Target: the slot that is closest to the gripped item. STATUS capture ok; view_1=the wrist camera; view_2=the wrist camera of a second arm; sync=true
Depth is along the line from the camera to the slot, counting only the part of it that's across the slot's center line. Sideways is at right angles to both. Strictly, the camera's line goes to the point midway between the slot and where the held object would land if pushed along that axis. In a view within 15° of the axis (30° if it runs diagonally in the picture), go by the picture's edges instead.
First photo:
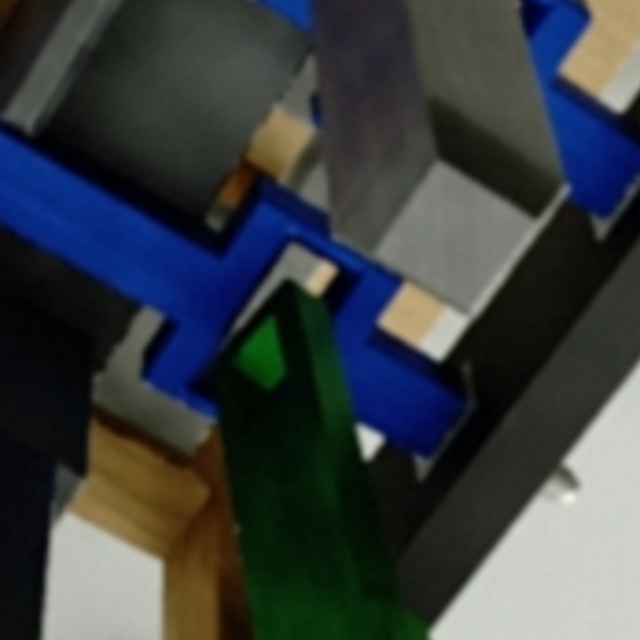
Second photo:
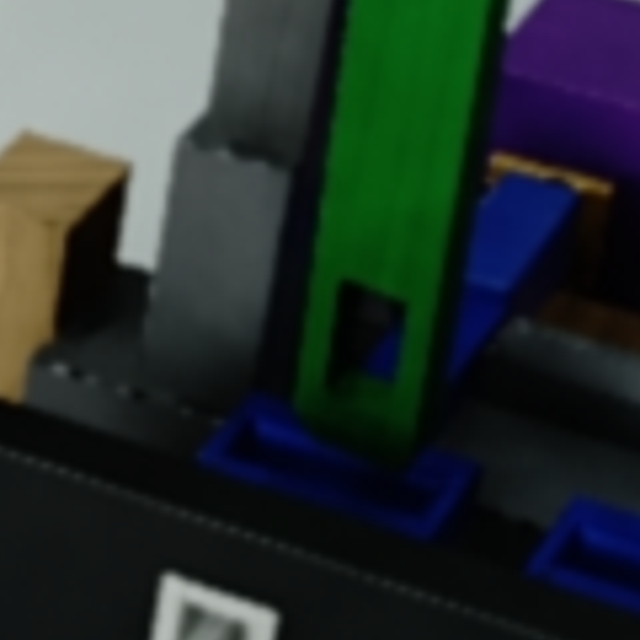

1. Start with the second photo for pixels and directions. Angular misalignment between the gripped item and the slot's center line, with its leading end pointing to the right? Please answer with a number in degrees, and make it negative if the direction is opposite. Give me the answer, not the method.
2

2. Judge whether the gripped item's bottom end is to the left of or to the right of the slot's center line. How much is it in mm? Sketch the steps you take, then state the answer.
Leading end at (360,453), slot at (335,466)
Gap along the axis ≈ 0.9 mm
Pushed straight in, it lands at (358,462)
Its miss has a component of 21.7 px to the right
Scale that way ≈ 11.53 px/mm
Offset = 21.7 / 11.53 = 1.9 mm
Final answer: right, 1.9 mm

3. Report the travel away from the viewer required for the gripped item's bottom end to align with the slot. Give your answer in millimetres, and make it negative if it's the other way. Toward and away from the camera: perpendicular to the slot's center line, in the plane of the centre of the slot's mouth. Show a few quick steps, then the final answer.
The second photo: leading end at (360,453), slot at (335,466)
The first photo: leading end at (263,315), slot at (272,332)
Let g be the gap along the axis, d the offset away from the second photo's camera, and s the offset to the right in the second photo
s ≈ 1.9 mm
In the second photo it looks 1.5 mm out along the axis: 0.84 g + 0.54 d = 1.5
In the first photo it looks -0.7 mm across the axis (right is positive): -0.94 d + 0.34 s = -0.7
Solving: g = 0.9 mm, d = 1.4 mm
Final answer: -1.4

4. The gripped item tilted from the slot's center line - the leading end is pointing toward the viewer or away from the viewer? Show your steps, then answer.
If it were straight, the gripped item would be seen about 58° from end-on
It's seen about 52° from end-on
Its tail end leans 58 - 52 = 6° toward the viewer, so its leading end points away from the viewer
Final answer: away

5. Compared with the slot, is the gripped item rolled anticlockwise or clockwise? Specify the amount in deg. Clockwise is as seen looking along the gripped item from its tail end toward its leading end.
clockwise, 7°

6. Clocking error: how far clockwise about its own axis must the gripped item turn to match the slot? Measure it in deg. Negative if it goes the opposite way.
-7

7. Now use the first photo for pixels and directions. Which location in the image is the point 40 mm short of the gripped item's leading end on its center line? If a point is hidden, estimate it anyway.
(313,555)

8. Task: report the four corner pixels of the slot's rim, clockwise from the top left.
(290,239), (354,277), (255,422), (191,386)

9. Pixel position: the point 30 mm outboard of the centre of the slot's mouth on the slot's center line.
(281,490)

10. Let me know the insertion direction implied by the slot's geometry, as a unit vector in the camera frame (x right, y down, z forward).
[-0.11, -0.61, 0.78]

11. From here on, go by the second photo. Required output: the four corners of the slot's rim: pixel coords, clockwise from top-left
(256,418), (445,479), (418,516), (227,453)

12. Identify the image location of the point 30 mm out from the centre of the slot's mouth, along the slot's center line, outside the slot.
(390,181)

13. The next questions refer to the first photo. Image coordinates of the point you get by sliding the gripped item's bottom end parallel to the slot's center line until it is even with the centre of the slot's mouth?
(263,311)
